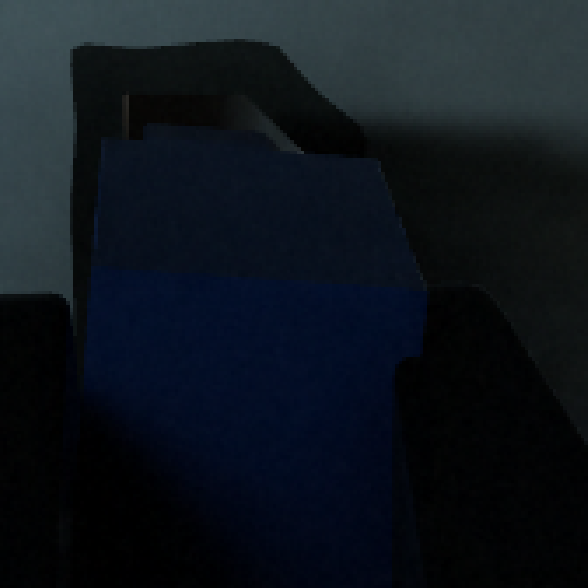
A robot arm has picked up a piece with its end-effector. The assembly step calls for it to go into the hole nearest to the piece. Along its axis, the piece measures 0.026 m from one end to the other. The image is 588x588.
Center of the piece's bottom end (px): (212, 286)
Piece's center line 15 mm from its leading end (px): (218, 415)
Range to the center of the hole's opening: 10.3 cm
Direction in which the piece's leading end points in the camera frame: [-0.05, -0.26, 0.97]

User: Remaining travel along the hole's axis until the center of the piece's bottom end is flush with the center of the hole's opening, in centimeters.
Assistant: Unclear from nearly end-on: about 0.20 to 1.30 cm. A look from the side would help.
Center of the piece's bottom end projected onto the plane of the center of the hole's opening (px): (210, 258)

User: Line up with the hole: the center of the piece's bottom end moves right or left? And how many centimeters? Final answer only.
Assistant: Right, 0.03 cm

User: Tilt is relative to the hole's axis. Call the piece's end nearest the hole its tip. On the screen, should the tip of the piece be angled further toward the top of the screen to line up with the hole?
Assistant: No

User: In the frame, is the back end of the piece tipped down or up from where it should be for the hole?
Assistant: down

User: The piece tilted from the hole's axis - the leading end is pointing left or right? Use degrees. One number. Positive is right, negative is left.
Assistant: 0
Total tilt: 8°
